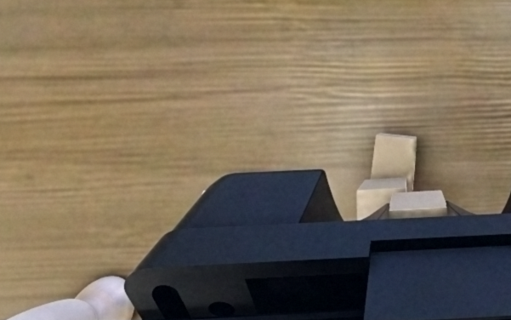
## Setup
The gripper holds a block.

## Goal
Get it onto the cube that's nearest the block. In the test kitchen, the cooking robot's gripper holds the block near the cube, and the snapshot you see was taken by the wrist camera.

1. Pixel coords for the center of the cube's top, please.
[381, 216]
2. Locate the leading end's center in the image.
[417, 219]
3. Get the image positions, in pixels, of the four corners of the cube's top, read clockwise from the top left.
[356, 190], [406, 187], [408, 244], [356, 247]
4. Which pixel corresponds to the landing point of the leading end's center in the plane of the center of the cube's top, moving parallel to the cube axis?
[417, 218]
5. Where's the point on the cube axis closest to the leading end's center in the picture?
[381, 217]
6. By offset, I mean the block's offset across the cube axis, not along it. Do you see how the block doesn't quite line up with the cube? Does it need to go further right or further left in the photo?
It needs to go further left.
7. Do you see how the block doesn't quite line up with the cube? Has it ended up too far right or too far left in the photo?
It's ended up too far right.
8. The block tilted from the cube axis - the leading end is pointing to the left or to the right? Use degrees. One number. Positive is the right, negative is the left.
0.7
